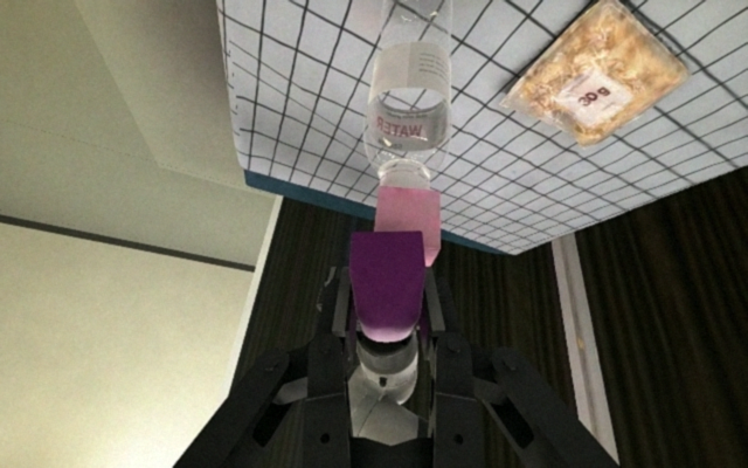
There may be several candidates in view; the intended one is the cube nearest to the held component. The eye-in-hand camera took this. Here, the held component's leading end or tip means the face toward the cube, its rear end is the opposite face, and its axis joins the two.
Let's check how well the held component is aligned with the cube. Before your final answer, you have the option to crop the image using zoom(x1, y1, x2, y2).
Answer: zoom(290, 220, 460, 390)
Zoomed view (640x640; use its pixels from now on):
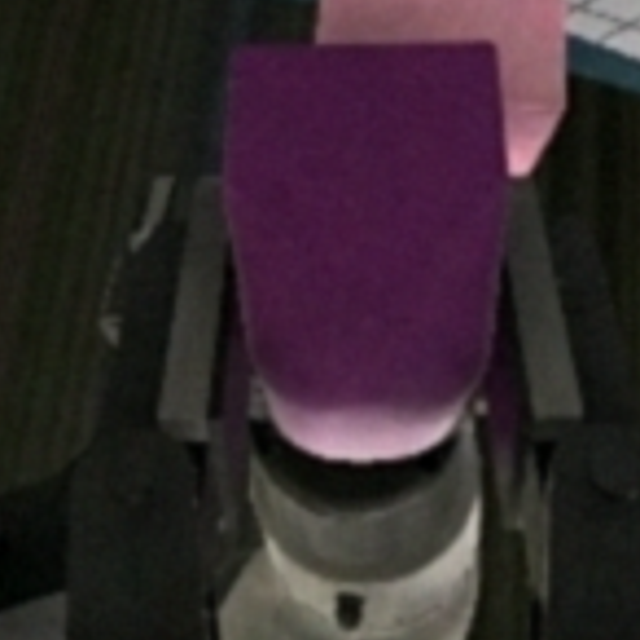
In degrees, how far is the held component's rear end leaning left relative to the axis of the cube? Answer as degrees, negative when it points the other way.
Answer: -7
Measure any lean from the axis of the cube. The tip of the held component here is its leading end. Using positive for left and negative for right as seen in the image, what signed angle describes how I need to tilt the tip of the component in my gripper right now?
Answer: -7°
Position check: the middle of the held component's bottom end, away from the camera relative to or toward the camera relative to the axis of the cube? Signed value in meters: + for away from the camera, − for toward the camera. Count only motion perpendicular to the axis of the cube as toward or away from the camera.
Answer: -0.0078
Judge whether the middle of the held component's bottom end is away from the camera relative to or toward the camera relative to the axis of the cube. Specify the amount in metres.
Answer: toward, 0.0078 m
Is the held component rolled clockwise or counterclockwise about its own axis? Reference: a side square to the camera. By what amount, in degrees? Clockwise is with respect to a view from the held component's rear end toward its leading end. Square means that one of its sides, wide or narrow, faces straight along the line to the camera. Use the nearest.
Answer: clockwise, 1°
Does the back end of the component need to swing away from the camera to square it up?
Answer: Yes
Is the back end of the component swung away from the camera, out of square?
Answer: No
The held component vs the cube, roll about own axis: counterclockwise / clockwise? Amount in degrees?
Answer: counterclockwise, 1°
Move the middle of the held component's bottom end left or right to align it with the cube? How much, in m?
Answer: right, 0.0086 m
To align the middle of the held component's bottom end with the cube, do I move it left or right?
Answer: right
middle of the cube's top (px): [425, 146]
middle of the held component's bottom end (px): [364, 150]
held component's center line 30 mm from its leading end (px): [369, 372]
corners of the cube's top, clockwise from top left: [307, 88], [566, 114], [522, 193], [312, 171]
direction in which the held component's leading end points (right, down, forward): [0.00, -0.88, 0.48]
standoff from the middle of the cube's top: 0.0042 m
